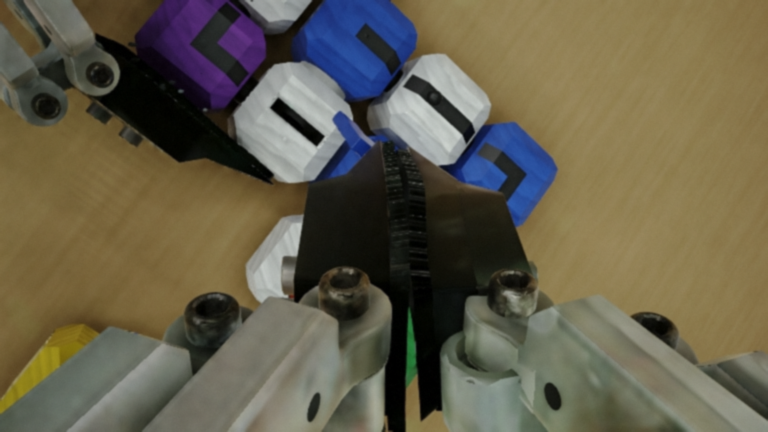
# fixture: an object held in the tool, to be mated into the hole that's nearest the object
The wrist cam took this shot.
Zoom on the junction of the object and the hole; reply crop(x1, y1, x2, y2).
crop(240, 20, 440, 220)
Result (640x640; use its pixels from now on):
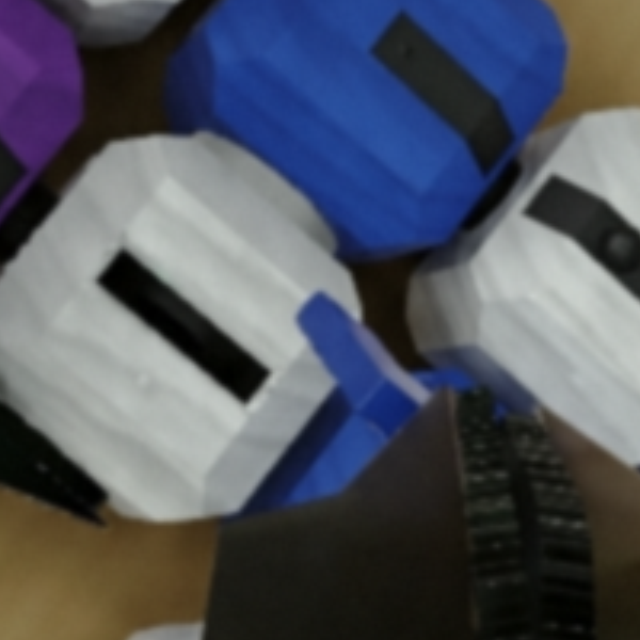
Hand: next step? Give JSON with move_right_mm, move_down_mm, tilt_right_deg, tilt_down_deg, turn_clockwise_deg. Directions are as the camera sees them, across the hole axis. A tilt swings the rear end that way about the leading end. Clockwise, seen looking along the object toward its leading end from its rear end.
{"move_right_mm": -8.0, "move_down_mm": -3.8, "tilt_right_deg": 2, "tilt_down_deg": -20, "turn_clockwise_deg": 2}
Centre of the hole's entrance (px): [185, 327]
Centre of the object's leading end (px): [376, 358]
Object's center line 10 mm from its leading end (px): [410, 403]
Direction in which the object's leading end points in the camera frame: [-0.27, -0.42, 0.86]
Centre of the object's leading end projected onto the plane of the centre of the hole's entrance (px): [275, 372]
